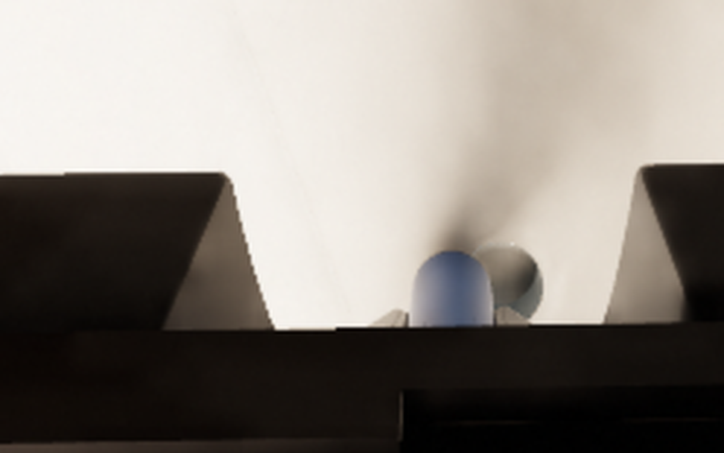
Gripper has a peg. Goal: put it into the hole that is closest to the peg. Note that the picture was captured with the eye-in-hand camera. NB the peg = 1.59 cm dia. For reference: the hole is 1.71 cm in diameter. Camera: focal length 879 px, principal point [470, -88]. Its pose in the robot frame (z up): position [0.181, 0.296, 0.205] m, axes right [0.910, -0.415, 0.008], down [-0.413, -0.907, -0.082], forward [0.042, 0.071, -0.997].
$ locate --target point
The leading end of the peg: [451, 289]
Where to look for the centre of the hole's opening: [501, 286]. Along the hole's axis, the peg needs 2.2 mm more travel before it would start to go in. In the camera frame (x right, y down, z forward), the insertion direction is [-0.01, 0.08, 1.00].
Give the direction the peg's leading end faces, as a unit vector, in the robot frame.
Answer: [0.00, 0.02, -1.00]
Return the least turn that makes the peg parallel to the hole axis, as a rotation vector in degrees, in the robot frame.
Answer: [-1, 0, 0]
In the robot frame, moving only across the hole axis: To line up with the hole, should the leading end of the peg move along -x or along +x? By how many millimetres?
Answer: +x, 9.1 mm
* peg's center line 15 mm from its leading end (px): [451, 319]
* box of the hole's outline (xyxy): [459, 242, 543, 330]
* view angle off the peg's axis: 19.4°
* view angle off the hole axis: 18.5°
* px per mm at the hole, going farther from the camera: 5.1
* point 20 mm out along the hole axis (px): [505, 323]
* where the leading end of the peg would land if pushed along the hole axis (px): [451, 286]
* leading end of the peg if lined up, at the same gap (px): [501, 289]
